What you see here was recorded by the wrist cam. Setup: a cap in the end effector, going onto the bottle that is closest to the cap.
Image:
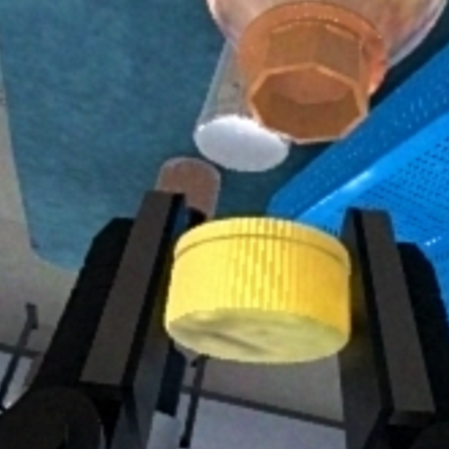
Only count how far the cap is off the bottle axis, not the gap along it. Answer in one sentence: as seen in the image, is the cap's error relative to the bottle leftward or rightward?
Its error is leftward.
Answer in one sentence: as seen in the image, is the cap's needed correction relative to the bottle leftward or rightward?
Its needed correction is rightward.
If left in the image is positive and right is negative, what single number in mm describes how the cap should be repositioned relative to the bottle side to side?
-4.4 mm
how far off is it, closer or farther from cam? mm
farther, 6.1 mm
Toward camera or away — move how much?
6.1 mm toward the camera.
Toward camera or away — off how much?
6.1 mm away from the camera.
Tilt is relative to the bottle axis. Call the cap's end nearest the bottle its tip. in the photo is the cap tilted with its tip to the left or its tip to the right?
left
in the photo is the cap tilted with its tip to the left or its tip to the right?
left
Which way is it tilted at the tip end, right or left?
left
